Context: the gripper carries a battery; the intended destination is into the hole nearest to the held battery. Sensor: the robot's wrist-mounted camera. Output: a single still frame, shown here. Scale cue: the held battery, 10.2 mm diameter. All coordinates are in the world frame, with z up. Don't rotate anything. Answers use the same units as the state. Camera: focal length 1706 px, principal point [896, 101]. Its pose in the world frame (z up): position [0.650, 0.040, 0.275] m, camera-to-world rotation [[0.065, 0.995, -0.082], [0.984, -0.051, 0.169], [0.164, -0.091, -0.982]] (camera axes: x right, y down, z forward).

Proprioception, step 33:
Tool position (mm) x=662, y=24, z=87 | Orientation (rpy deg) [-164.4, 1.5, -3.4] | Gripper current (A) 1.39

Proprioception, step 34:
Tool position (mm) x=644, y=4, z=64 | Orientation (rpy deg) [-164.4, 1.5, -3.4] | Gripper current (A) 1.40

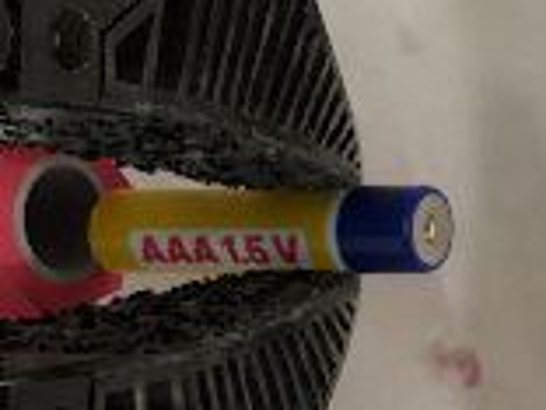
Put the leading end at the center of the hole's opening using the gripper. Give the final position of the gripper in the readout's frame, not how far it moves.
x=642, y=-1, z=66

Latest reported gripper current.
1.40 A

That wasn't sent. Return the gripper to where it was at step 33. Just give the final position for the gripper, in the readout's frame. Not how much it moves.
x=662, y=24, z=87
